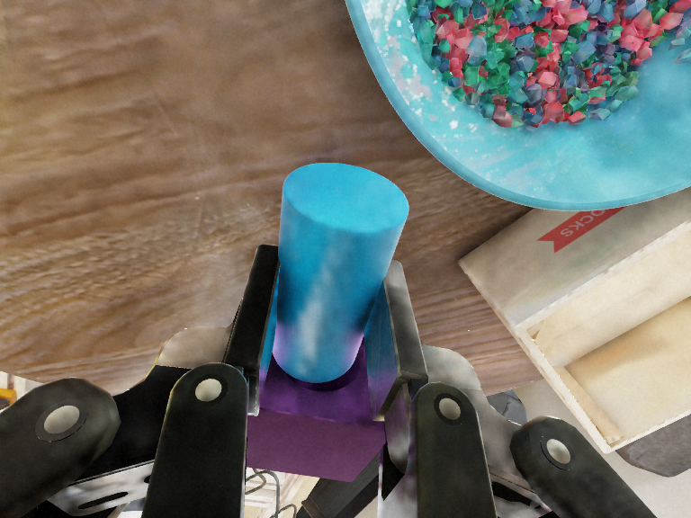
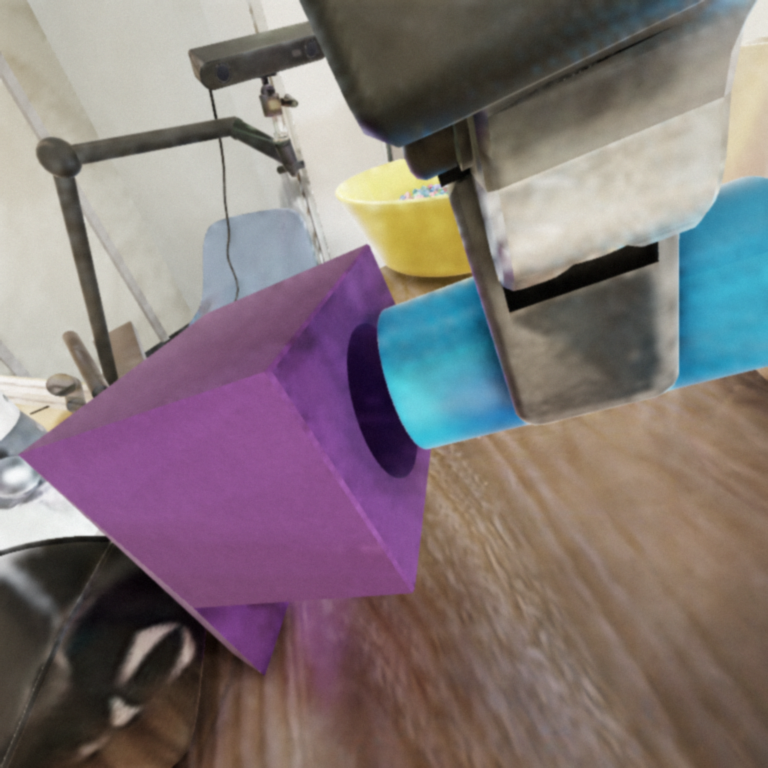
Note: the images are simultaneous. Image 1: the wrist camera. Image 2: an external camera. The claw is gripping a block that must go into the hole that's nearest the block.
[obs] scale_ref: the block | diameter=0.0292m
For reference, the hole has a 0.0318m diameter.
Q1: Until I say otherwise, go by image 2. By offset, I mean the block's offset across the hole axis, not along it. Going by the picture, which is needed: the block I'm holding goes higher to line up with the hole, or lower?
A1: lower
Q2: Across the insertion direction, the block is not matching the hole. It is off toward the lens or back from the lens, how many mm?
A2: Back from the lens, 1.6 mm.
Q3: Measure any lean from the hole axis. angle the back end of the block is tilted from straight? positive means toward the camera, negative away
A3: -4°
